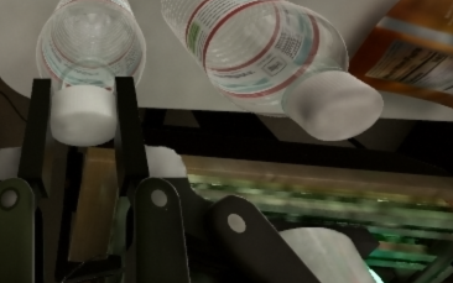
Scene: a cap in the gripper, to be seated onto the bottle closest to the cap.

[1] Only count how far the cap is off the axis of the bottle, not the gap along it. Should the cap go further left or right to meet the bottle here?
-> right
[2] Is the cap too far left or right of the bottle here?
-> left
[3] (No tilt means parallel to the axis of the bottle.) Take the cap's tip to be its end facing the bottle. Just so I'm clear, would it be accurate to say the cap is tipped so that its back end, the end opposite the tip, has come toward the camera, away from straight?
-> No
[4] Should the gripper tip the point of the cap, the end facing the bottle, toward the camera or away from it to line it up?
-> Away from it
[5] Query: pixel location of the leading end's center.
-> (83, 106)
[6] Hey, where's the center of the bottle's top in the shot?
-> (88, 89)
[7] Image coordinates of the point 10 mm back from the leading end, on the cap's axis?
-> (83, 128)
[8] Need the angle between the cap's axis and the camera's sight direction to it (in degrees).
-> 55.9°
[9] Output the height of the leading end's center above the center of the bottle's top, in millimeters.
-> 12.9 mm
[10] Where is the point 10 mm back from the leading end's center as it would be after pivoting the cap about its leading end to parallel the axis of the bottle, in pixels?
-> (82, 122)
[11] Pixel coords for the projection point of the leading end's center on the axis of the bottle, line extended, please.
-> (87, 106)
